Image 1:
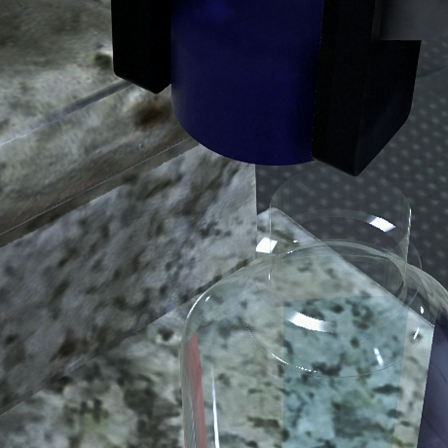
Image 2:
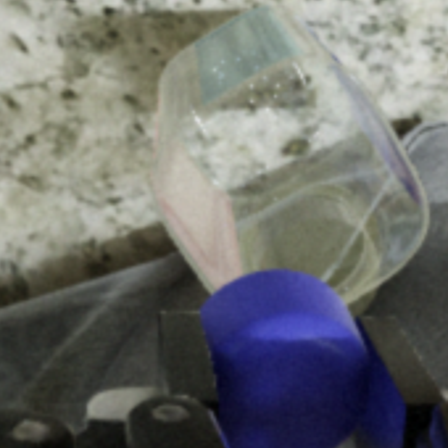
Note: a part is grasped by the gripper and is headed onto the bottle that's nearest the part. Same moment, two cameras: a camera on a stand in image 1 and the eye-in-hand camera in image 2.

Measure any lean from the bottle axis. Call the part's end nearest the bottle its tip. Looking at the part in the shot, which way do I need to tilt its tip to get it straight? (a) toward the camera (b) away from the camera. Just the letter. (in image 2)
b
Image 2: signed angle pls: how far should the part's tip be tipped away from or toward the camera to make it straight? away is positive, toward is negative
+3°
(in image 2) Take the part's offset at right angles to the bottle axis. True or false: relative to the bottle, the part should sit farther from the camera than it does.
False
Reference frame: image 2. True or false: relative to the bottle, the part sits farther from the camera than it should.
True
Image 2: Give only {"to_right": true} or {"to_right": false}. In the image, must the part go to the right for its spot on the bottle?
{"to_right": true}
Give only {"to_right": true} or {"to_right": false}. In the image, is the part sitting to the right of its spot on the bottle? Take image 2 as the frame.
{"to_right": false}
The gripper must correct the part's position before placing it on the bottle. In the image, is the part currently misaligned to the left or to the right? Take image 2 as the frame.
To the left
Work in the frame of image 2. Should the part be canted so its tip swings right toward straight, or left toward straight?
Right
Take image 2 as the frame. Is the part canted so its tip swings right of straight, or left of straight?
Left
